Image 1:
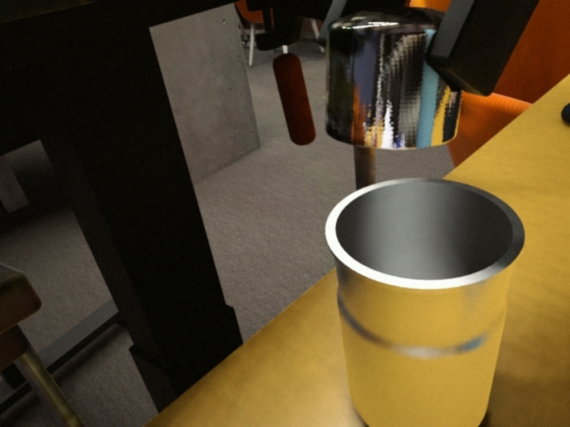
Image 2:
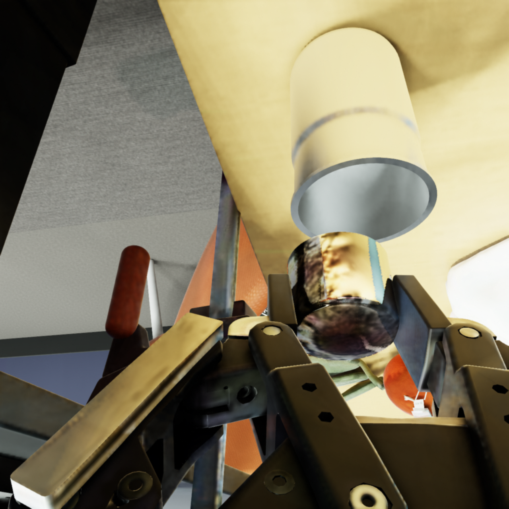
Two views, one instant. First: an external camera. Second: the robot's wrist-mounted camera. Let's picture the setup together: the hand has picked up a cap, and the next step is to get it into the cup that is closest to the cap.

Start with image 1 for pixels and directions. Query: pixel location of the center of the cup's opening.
[419, 226]

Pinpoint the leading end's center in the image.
[388, 131]

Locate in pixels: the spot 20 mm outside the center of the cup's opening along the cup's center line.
[420, 168]

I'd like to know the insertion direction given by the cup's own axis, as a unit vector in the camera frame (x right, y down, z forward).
[0.14, 0.83, 0.54]

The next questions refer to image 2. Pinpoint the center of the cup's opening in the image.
[361, 205]

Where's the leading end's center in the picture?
[337, 265]

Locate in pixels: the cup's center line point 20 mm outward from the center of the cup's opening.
[367, 246]

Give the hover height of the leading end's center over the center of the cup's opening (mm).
28.1

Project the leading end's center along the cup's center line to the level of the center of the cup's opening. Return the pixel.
[331, 205]

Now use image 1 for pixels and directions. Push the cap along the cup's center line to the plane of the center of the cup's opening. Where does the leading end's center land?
[390, 211]

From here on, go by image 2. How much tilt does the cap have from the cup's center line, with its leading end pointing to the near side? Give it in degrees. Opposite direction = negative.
-10

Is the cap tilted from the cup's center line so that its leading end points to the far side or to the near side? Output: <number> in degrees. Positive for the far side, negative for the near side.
10

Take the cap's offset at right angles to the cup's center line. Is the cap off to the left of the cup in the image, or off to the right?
It's off to the left.

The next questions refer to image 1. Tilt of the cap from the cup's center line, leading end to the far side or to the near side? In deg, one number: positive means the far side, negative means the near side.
-9

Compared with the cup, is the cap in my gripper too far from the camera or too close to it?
It's too far from the camera.

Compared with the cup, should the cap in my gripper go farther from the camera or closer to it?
It should go closer to the camera.
